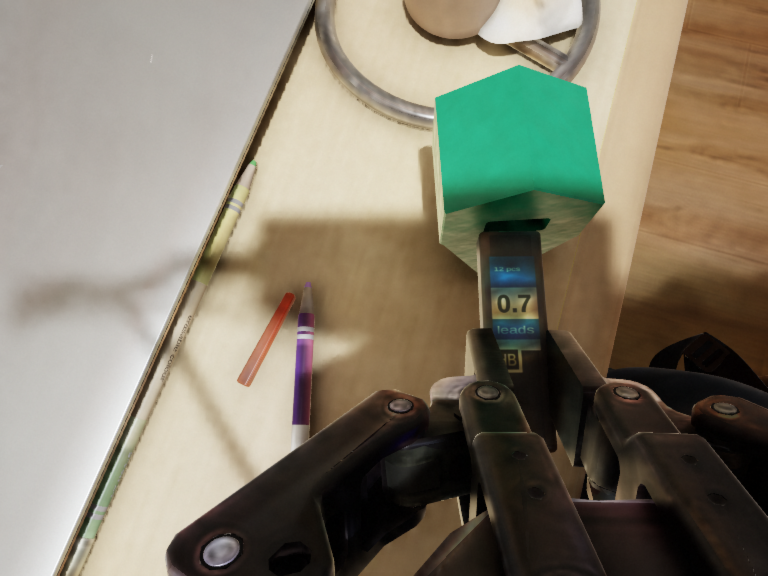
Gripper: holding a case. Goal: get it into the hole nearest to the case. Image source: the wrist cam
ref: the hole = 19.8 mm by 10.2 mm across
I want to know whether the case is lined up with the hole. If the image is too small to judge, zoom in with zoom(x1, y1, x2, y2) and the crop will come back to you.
zoom(390, 150, 660, 420)
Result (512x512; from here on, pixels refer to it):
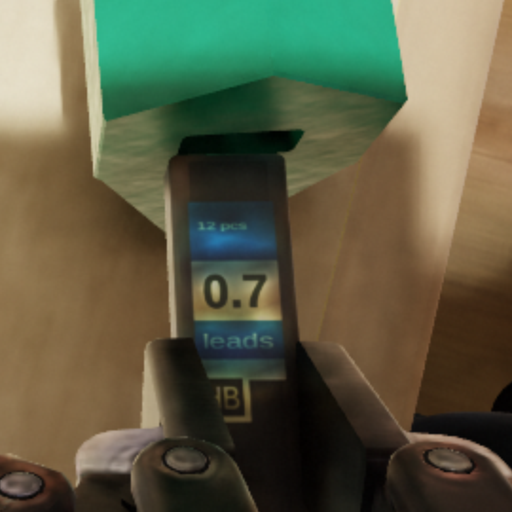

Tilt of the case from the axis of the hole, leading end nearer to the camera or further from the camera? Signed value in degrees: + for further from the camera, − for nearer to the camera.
1
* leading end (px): [222, 161]
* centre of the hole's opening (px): [239, 144]
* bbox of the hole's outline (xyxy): [175, 128, 306, 158]
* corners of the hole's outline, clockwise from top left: [183, 136], [306, 128], [292, 151], [175, 158]
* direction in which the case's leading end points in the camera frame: [0.00, -0.96, 0.27]
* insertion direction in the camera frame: [-0.05, -0.96, 0.26]
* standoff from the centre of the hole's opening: 3 mm
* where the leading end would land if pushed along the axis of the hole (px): [221, 147]
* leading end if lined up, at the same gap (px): [240, 158]
